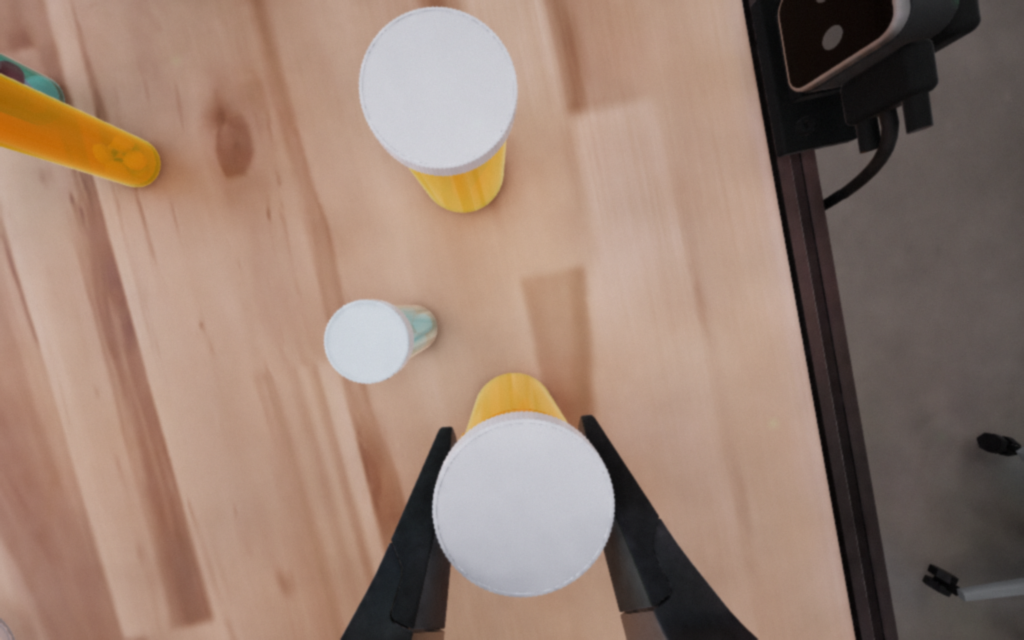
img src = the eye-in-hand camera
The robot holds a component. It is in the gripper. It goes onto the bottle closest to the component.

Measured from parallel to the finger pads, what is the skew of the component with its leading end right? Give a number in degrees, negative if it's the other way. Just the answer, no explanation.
-1
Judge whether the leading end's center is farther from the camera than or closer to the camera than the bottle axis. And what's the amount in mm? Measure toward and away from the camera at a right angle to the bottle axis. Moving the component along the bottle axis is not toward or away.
1.9 mm closer
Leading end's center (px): [522, 496]
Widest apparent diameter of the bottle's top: 135 px
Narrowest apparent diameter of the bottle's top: 129 px
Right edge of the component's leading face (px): [607, 484]
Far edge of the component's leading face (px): [532, 579]
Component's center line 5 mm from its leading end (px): [524, 506]
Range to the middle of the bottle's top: 12.2 cm
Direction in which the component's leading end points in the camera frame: [-0.04, -0.04, 1.00]
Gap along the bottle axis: 15.4 mm
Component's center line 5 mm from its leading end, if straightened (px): [524, 506]
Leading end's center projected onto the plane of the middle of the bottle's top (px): [519, 469]
